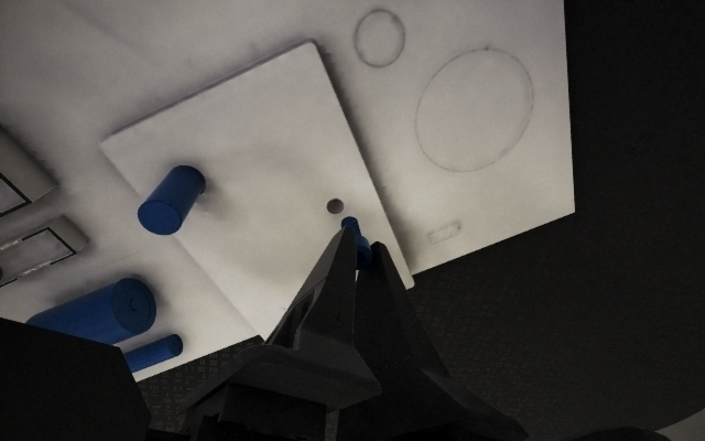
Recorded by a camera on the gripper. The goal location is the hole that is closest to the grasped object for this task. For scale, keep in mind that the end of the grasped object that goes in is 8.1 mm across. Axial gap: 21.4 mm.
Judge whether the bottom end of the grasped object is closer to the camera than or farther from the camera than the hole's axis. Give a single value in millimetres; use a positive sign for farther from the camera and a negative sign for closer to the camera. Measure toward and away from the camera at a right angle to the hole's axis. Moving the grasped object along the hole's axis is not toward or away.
-2
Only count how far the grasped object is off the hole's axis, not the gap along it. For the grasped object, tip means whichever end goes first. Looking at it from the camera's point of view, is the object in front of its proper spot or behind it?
front
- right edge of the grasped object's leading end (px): (357,221)
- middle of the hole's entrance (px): (335,206)
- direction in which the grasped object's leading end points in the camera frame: [-0.12, -0.49, 0.86]
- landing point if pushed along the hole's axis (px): (344,202)
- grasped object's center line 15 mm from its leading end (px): (353,240)
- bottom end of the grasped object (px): (349,223)
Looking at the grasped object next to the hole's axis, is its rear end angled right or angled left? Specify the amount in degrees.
0°
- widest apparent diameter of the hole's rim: 17 px
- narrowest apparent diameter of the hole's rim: 15 px
